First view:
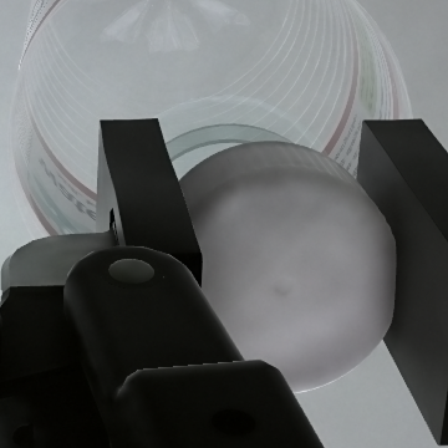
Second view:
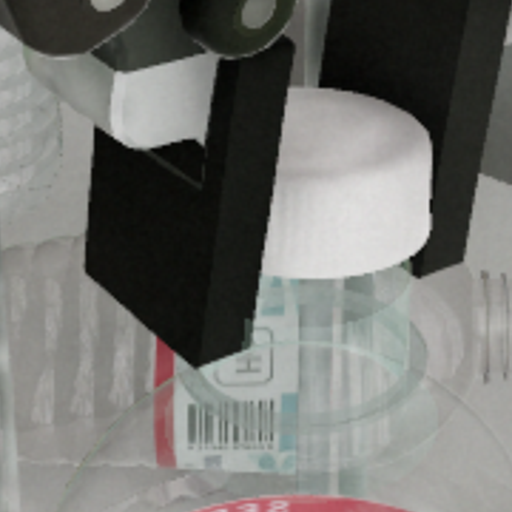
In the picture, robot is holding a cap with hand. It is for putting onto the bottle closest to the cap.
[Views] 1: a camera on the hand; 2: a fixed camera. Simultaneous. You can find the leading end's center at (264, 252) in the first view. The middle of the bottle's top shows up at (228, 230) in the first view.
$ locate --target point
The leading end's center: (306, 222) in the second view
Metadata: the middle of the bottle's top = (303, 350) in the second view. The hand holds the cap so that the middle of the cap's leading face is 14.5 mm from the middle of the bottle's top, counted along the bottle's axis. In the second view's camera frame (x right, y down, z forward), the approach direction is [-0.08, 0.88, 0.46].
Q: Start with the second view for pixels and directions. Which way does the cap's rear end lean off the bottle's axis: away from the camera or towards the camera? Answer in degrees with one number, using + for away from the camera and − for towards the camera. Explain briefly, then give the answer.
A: Leading end at (306, 222)
10 mm back along its center line: (310, 140)
If it were straight, that would be at (308, 143)
The difference has a component of 4.0 px away from the camera
At about 4.38 px/mm, that's 4.0 / 4.38 = 0.9 mm
Its rear end leans asin(0.9 / 10) = 5° that way, so its leading end points towards the camera
So: +5

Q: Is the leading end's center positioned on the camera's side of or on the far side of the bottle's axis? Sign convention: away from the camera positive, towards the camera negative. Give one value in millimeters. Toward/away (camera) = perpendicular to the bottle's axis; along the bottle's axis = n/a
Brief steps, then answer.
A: The second view: leading end at (306, 222), bottle at (303, 350)
The first view: leading end at (264, 252), bottle at (228, 230)
Let g be the gap along the axis, d the offset away from the second view's camera, and s the offset to the right in the second view
s ≈ 0.1 mm
In the second view it looks 14.3 mm out along the axis: 0.83 g + 0.56 d = 14.3
In the first view it looks 3.5 mm across the axis (right is positive): 0.83 d + 0.55 s = 3.5
Solving: g = 14.4 mm, d = 4.2 mm
So: +4.2
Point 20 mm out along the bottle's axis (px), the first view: (245, 295)
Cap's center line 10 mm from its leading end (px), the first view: (282, 282)
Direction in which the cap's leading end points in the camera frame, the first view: [-0.01, -0.20, 0.98]
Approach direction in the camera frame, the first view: [0.06, -0.26, 0.96]
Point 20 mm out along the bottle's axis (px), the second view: (306, 198)
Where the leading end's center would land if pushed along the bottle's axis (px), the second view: (304, 330)
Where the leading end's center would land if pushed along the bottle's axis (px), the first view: (250, 208)
